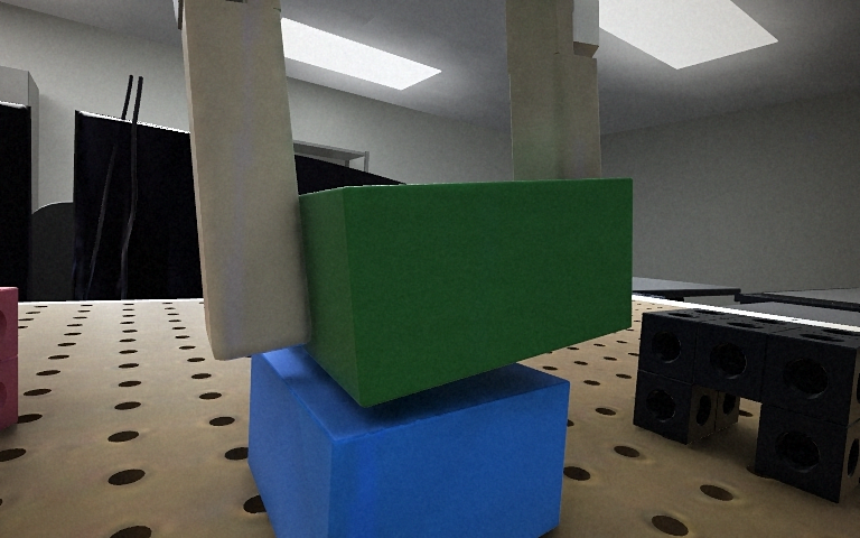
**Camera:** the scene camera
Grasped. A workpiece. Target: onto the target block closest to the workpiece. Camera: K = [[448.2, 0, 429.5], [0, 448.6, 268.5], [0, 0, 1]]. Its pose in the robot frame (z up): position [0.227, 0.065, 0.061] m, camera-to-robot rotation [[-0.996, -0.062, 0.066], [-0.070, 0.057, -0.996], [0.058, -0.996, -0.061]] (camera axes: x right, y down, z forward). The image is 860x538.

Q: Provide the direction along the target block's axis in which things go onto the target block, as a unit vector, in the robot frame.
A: [0.00, 0.00, -1.00]
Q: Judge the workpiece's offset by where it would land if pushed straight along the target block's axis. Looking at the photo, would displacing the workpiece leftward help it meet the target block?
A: Yes
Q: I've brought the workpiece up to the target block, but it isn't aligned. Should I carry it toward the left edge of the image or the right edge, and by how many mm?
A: The left edge, 10.1 mm
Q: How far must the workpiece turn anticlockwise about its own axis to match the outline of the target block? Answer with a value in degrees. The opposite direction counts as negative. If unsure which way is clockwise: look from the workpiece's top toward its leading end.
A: +5.5
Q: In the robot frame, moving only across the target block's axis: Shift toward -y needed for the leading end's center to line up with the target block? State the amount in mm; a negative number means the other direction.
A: -2.8
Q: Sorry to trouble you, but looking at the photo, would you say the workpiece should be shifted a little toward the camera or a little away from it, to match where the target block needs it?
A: toward
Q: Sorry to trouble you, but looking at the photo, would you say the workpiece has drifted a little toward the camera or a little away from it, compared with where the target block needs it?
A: away
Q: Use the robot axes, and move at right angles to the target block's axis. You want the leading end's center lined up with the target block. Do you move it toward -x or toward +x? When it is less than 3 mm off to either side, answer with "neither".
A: +x
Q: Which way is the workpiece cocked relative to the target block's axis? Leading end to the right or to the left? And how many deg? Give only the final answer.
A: 6.7 degrees right
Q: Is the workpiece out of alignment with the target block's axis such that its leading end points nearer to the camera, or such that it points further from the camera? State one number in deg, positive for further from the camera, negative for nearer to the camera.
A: +4.7
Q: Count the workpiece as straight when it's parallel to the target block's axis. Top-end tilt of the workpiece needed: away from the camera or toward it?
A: The top end needs tilting 4.7° away from the camera.
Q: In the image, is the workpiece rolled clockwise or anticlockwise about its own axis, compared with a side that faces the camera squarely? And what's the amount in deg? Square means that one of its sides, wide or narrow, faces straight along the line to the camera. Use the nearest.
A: 30.2 degrees anticlockwise
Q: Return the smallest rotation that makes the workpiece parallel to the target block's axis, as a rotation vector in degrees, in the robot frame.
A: [5, -6, 0]
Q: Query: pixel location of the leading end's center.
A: (438,325)
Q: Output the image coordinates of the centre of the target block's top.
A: (392,361)
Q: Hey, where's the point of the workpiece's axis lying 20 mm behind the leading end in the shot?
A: (433,239)
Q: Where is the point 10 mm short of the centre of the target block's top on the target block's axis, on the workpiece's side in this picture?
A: (395,318)
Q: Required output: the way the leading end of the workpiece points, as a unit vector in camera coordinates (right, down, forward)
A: [0.06, 0.99, 0.14]
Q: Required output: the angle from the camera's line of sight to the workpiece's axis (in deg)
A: 74.5
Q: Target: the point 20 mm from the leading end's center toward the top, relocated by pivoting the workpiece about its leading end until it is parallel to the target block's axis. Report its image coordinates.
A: (443,239)
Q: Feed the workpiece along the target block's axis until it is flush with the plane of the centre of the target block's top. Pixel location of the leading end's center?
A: (436,361)
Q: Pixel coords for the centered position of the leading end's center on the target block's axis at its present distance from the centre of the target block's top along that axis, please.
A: (394,324)
